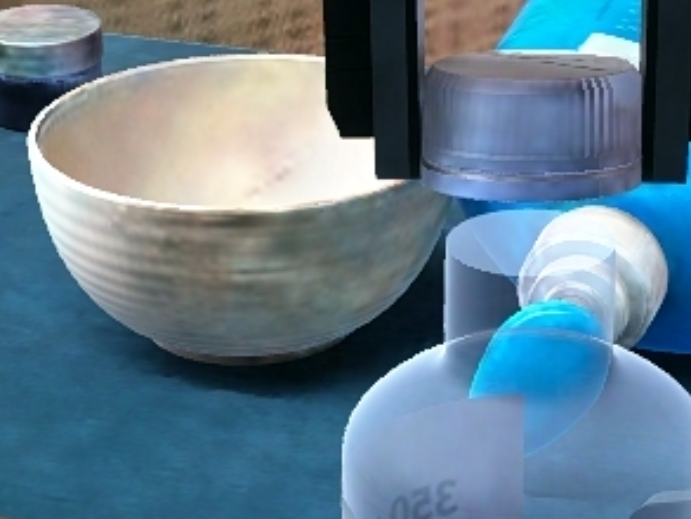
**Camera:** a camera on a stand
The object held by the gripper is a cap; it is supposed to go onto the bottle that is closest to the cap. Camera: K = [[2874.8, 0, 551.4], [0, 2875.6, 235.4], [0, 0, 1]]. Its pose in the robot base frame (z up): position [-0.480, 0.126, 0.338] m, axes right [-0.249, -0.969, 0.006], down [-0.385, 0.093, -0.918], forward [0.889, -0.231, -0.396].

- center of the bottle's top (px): x=530, y=241
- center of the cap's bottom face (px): x=532, y=180
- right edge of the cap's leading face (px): x=643, y=180
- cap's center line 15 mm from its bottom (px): x=532, y=80
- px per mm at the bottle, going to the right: 6.8
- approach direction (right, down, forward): [-0.01, 0.92, 0.40]
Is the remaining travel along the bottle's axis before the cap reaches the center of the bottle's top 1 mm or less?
no
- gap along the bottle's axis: 7.7 mm
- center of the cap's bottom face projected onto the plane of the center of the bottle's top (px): x=531, y=228
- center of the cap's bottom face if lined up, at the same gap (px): x=530, y=193
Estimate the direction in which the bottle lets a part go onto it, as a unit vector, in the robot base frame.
[0.00, 0.00, -1.00]
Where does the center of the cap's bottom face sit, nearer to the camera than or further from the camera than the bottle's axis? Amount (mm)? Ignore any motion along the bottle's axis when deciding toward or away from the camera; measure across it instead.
further, 4.9 mm
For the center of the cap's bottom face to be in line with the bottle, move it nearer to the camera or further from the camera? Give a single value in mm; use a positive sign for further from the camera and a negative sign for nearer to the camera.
-4.9
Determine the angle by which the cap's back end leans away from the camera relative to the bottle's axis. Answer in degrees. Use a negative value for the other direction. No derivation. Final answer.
+11
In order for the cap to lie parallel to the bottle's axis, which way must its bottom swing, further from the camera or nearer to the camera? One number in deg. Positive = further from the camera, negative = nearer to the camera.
+11
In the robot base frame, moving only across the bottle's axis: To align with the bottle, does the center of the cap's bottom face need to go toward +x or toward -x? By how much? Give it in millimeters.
-x, 4.7 mm
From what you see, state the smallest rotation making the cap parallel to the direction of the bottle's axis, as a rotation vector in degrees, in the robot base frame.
[-3, -11, 0]
